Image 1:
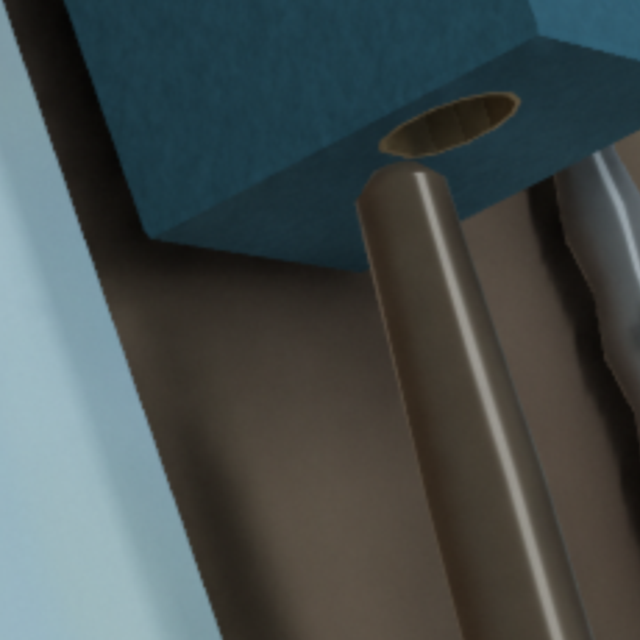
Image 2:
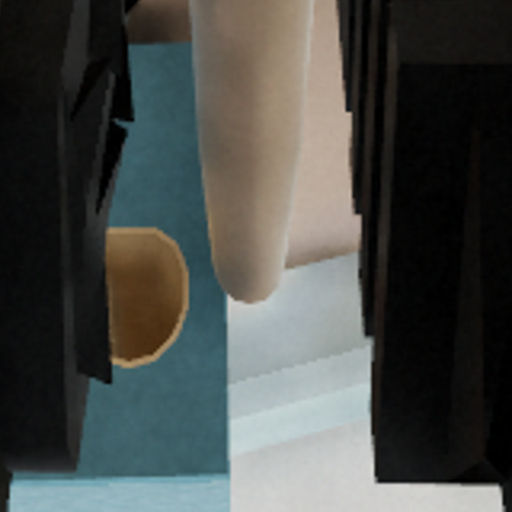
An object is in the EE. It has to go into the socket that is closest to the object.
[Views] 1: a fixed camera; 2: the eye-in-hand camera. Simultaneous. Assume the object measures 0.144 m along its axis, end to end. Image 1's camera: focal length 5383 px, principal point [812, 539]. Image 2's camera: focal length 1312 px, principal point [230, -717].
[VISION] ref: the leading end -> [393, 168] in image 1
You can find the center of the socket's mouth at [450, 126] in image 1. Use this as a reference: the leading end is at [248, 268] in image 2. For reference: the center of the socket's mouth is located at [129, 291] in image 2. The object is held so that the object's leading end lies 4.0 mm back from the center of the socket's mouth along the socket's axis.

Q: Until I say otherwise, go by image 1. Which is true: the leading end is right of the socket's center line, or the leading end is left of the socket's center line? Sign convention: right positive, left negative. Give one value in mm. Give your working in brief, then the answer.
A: Leading end at [393, 168], socket at [450, 126]
Gap along the axis ≈ 4.0 mm
Pushed straight in, it lands at [373, 110]
Its miss has a component of 67.6 px left
Scale that way ≈ 15.78 px/mm
Offset = 67.6 / 15.78 = 4.3 mm
=> -4.3
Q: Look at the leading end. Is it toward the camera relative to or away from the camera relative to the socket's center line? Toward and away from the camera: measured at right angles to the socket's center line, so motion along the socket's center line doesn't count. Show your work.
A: Image 1: leading end at [393, 168], socket at [450, 126]
Image 2: leading end at [248, 268], socket at [129, 291]
Let g be the gap along the axis, d the offset away from image 1's camera, and s the offset to the right in image 1
s ≈ -4.3 mm
In image 1 it looks 1.3 mm out along the axis: 0.96 g + 0.29 d = 1.3
In image 2 it looks 9.5 mm across the axis (right is positive): -0.8 d - 0.6 s = 9.5
Solving: g = 4.0 mm, d = -8.6 mm
=> toward
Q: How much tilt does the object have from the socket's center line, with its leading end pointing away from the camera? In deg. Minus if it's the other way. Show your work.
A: Leading end at [393, 168]
20 mm back along its center line: [478, 470]
If it were straight, that would be at [499, 461]
The difference has a component of 2.5 px away from the camera
At about 3.76 px/mm, that's 2.5 / 3.76 = 0.7 mm
Its tail end leans asin(0.7 / 20) = 2° that way, so its leading end points toward the camera
=> -2
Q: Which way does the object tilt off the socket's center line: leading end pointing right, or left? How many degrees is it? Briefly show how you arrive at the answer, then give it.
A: Leading end at [393, 168]
20 mm back along its center line: [478, 470]
If it were straight, that would be at [499, 461]
The difference has a component of 23.2 px left
At about 16.2 px/mm, that's 23.2 / 16.2 = 1.4 mm
Its tail end leans asin(1.4 / 20) = 4° that way, so its leading end points right
=> right, 4°
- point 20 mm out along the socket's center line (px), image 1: [553, 410]
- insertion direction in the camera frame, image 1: [-0.34, -0.92, 0.20]
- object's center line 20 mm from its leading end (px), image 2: [249, 140]
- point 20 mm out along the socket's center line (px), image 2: [116, 193]
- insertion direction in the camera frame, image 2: [0.00, 0.81, 0.59]
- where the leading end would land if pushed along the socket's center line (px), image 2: [248, 286]
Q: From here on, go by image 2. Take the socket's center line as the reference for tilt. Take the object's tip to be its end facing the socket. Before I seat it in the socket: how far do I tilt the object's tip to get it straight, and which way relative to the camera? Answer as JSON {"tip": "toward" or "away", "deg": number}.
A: {"tip": "away", "deg": 5}
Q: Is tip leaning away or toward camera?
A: toward
